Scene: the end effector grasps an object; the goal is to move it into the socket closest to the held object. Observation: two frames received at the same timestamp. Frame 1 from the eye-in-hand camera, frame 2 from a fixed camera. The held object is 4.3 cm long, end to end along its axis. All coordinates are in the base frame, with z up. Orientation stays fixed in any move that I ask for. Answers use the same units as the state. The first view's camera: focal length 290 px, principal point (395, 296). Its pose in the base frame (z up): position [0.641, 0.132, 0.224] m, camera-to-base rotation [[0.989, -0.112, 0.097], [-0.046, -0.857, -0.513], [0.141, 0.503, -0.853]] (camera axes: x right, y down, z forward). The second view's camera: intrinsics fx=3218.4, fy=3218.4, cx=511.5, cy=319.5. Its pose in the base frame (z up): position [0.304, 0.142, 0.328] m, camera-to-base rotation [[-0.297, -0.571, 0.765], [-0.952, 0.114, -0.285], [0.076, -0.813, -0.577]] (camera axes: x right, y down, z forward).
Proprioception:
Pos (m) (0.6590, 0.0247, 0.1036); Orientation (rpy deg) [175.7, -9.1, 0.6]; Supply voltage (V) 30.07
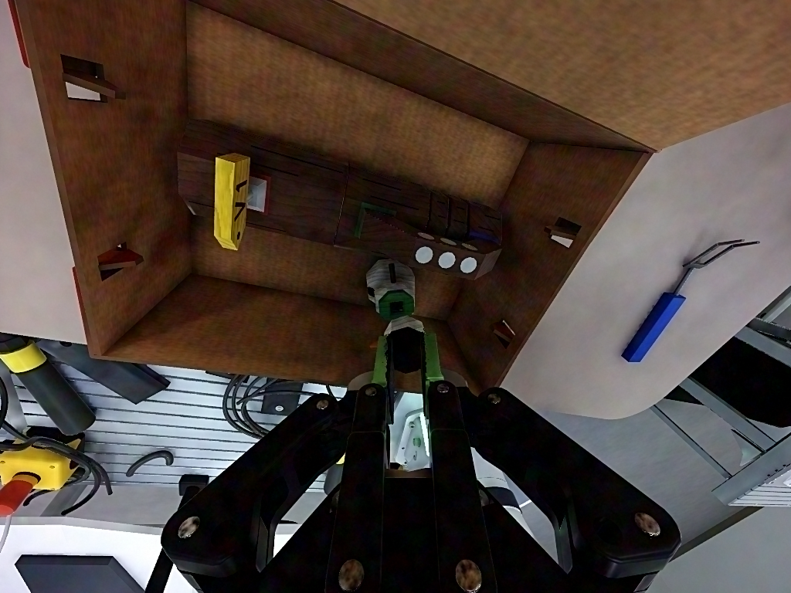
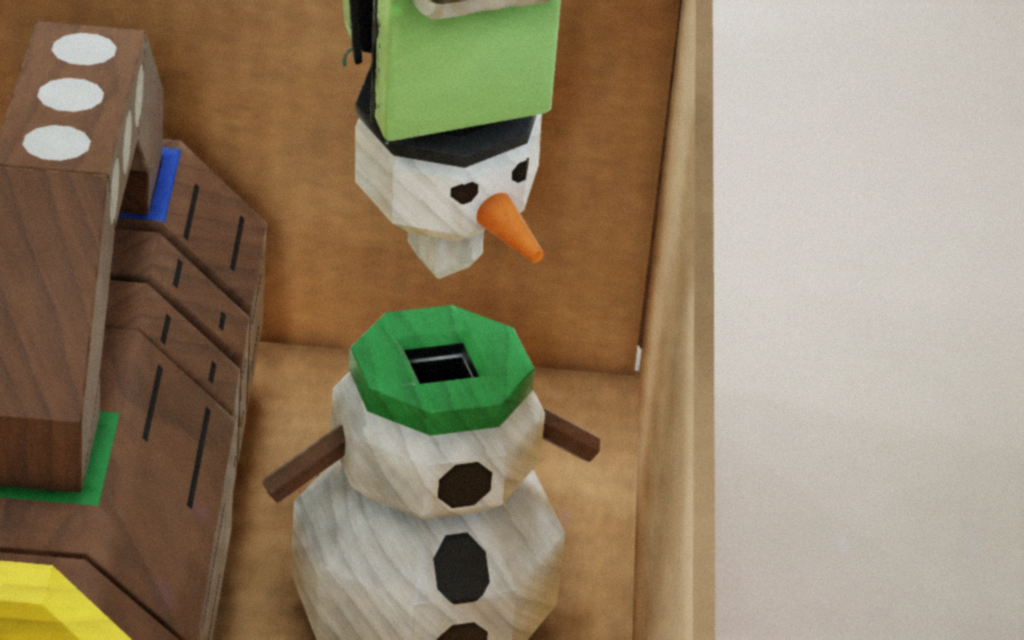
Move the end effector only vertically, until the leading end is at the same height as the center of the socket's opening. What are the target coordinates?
(0.6590, 0.0247, 0.0890)
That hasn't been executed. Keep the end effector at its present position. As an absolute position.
(0.6590, 0.0247, 0.1036)
